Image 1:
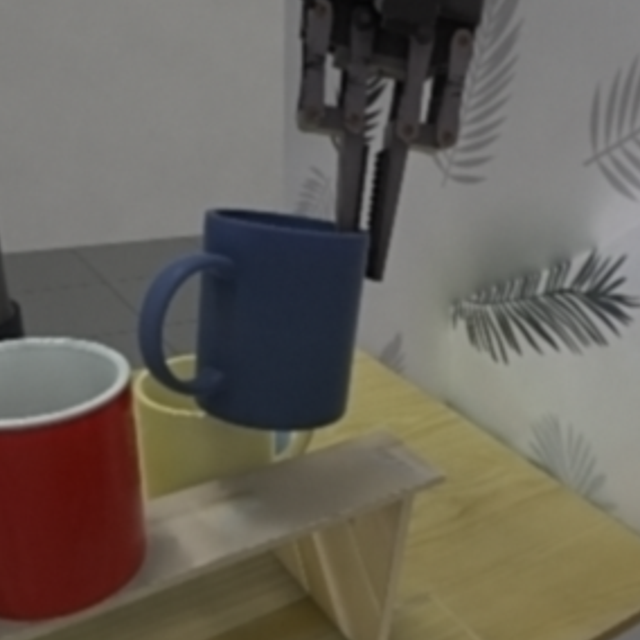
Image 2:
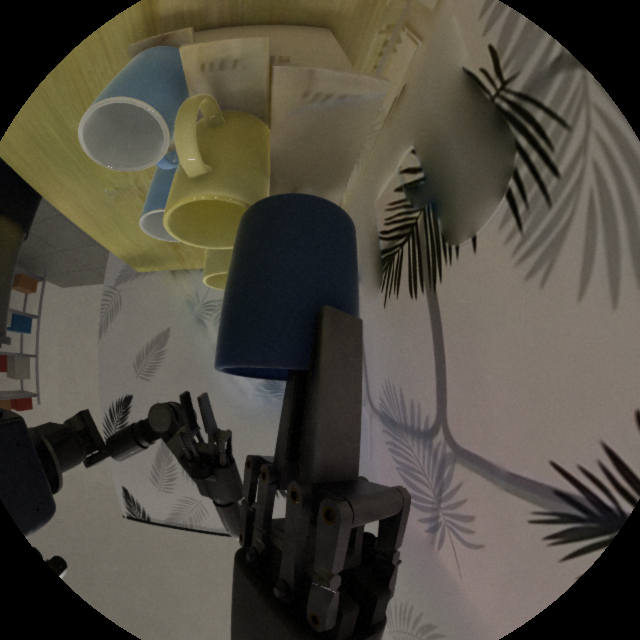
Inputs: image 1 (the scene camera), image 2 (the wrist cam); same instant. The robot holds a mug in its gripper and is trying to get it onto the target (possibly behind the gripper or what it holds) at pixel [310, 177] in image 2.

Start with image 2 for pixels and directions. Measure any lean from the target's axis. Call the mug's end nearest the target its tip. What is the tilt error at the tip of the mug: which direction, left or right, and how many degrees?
Right, 4°

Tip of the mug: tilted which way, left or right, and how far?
4° to the right

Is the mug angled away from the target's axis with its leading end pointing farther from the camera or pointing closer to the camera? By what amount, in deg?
9 degrees farther

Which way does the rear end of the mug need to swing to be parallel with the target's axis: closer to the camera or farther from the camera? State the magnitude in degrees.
9 degrees farther
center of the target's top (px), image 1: [280, 494]
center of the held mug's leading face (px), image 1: [271, 405]
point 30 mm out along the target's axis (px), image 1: [280, 448]
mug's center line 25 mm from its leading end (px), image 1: [275, 360]
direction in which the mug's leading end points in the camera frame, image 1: [-0.14, 0.94, 0.30]
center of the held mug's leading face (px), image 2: [297, 232]
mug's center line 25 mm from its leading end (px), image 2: [294, 262]
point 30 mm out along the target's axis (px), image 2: [311, 207]
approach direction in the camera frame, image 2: [-0.04, -0.99, 0.15]
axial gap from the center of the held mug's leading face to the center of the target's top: 50.8 mm
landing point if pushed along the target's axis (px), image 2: [297, 177]
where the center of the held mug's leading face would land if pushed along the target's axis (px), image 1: [271, 485]

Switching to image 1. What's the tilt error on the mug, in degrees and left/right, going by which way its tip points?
5° left

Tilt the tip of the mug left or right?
Right
